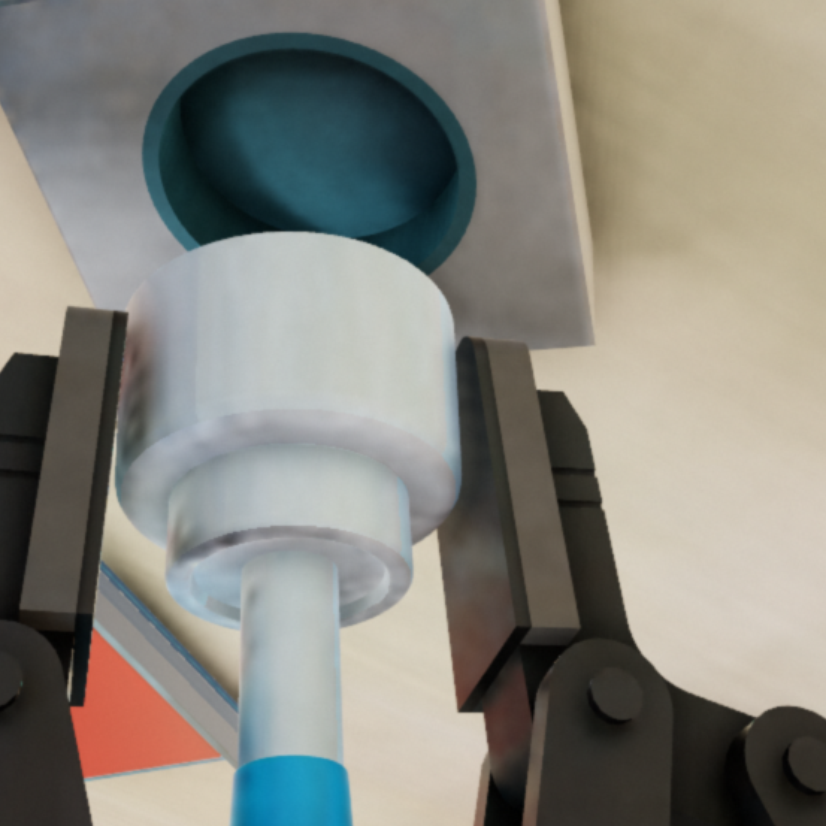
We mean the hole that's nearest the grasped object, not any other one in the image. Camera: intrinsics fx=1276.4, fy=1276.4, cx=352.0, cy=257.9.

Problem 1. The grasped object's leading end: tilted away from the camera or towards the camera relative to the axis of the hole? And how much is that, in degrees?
8° towards
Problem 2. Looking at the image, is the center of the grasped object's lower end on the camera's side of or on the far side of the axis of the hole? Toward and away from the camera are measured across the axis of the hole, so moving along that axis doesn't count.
Far side
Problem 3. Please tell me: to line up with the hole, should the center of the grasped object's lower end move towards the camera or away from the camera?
Towards
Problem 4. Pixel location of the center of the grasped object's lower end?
(288, 337)
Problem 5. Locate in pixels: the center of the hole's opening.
(307, 180)
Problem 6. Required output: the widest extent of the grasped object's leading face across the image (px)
331
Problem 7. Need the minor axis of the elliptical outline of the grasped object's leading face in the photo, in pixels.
196
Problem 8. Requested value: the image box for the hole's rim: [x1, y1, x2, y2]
[159, 48, 459, 293]
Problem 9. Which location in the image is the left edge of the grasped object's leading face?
(121, 324)
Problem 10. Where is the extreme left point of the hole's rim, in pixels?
(159, 144)
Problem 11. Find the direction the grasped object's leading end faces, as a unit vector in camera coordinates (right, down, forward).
[-0.04, -0.77, 0.64]
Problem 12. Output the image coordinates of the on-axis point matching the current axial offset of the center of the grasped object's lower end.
(273, 317)
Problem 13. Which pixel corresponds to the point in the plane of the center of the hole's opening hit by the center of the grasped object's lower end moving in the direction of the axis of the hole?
(320, 199)
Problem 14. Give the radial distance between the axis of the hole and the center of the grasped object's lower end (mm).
3.6
